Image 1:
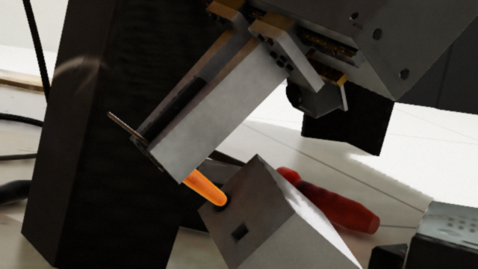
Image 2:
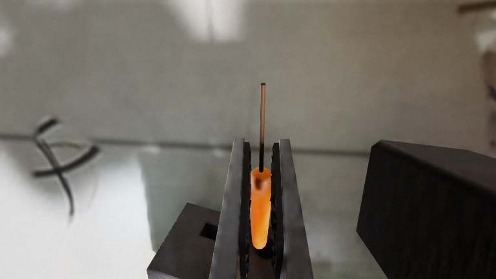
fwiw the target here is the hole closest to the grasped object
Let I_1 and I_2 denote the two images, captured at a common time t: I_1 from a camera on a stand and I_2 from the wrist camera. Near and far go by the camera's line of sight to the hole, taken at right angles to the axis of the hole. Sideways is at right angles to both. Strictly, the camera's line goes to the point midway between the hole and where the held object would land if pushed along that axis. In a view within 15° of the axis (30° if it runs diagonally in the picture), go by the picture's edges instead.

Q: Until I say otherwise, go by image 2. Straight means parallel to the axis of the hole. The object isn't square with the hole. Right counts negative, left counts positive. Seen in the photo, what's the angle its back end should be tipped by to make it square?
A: -4°
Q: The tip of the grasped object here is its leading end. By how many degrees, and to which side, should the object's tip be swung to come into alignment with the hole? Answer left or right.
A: 4 degrees, left
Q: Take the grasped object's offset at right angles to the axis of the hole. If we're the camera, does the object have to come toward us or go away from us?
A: away from us
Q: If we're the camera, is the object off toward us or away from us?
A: toward us
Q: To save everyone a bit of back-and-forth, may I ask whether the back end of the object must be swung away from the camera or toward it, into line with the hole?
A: Toward
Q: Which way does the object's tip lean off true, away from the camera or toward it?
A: Toward
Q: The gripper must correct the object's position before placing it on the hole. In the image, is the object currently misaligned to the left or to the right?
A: To the left
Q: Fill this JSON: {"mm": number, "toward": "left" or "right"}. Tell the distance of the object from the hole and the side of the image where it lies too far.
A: {"mm": 3.9, "toward": "left"}
